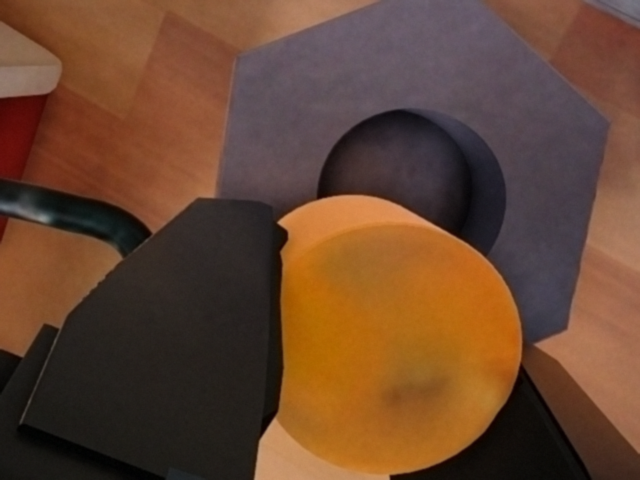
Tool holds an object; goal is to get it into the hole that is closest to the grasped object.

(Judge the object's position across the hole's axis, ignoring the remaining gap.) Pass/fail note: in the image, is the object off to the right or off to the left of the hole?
Off to the left
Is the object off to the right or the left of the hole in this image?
The left
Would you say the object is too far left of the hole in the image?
Yes
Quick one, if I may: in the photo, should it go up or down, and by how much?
Up, 10 mm
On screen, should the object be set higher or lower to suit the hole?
higher
